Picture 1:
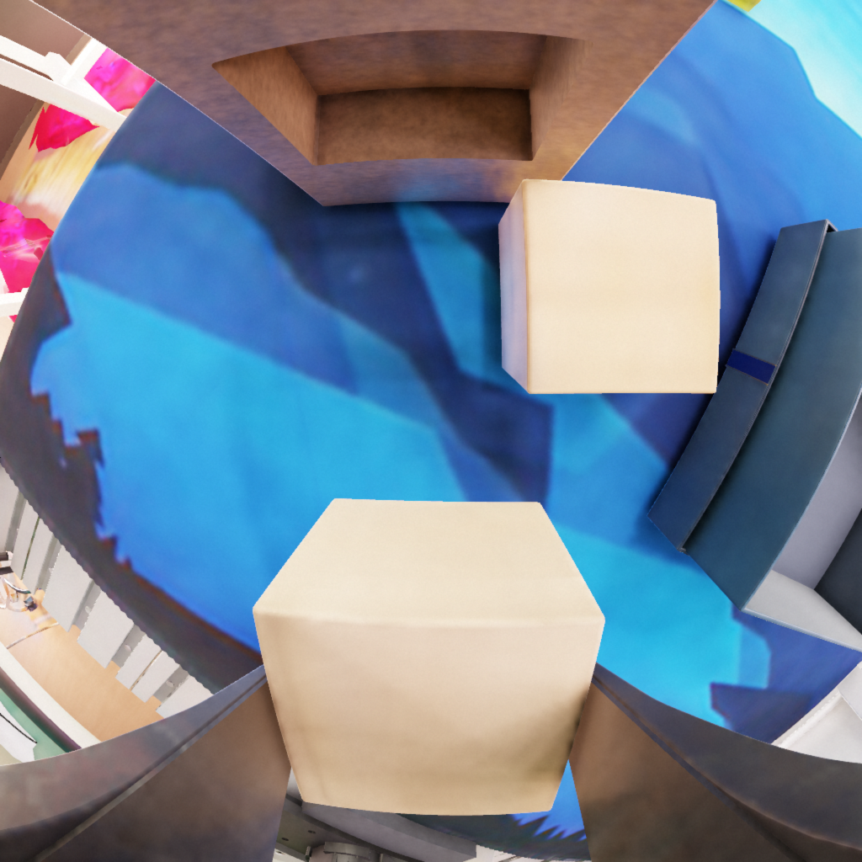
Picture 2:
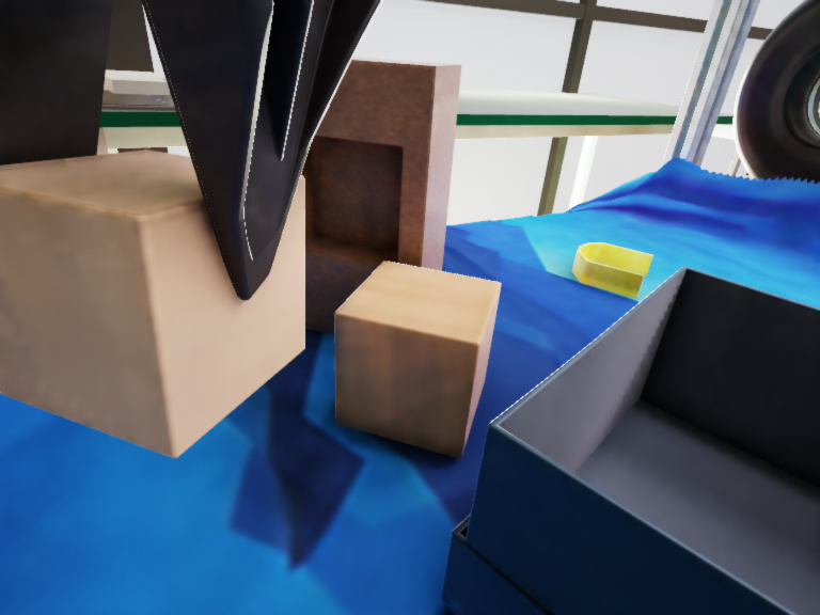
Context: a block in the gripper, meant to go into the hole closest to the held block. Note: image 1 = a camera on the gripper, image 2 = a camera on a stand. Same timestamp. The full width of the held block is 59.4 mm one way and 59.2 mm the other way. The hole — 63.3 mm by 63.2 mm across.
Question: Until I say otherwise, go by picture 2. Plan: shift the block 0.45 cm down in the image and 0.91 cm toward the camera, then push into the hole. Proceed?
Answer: Not yet. That move goes the wrong way. Tilt the block's rear end 4° down in the image and 2° away from the camera, pivoting on its leading end. Shift the block 0.45 cm down in the image and 0.91 cm away from the camera. Then guide it straight in.
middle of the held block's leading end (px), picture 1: (432, 544)
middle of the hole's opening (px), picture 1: (411, 111)
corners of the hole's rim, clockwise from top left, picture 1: (209, 64), (595, 41), (532, 161), (313, 165)
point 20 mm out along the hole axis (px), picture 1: (410, 193)
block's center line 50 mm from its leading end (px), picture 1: (430, 707)
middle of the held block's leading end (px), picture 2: (229, 252)
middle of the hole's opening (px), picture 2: (342, 203)
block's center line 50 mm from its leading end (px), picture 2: (95, 306)
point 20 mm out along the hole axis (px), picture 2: (323, 213)
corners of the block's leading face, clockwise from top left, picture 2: (147, 149), (306, 174), (306, 349), (169, 312)
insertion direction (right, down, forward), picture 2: [0.34, -0.44, 0.83]
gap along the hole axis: 9.46 cm
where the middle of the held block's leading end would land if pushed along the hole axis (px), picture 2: (351, 187)
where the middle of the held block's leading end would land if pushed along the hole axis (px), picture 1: (433, 93)
